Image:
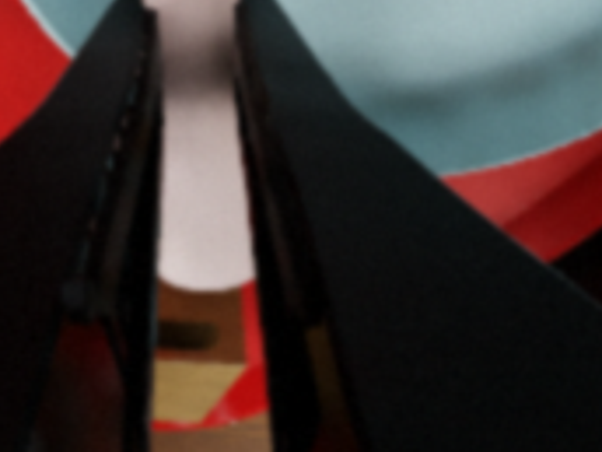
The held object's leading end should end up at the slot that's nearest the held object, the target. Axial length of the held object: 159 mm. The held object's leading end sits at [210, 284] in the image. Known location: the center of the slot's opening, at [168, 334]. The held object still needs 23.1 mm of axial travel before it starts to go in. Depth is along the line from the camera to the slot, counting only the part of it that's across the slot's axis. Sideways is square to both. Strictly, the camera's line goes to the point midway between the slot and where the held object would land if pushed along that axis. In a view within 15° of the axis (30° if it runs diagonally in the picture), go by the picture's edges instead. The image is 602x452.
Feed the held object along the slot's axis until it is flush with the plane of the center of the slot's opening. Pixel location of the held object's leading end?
[189, 324]

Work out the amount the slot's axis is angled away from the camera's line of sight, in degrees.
26

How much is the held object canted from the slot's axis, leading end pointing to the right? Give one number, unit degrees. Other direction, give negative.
11

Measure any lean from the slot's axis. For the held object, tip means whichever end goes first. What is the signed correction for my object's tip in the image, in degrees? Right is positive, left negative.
-11°

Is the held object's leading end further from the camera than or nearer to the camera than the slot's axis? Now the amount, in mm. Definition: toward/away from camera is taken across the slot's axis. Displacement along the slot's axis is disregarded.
5.3 mm further

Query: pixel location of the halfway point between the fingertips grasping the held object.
[195, 19]

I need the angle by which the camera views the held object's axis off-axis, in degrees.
22

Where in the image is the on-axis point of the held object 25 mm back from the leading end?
[207, 239]

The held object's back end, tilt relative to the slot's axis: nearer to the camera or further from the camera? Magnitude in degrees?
11° nearer

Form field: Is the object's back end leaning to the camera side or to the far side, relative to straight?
The back end leans 11° to the camera side.

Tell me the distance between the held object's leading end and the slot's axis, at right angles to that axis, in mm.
6.2
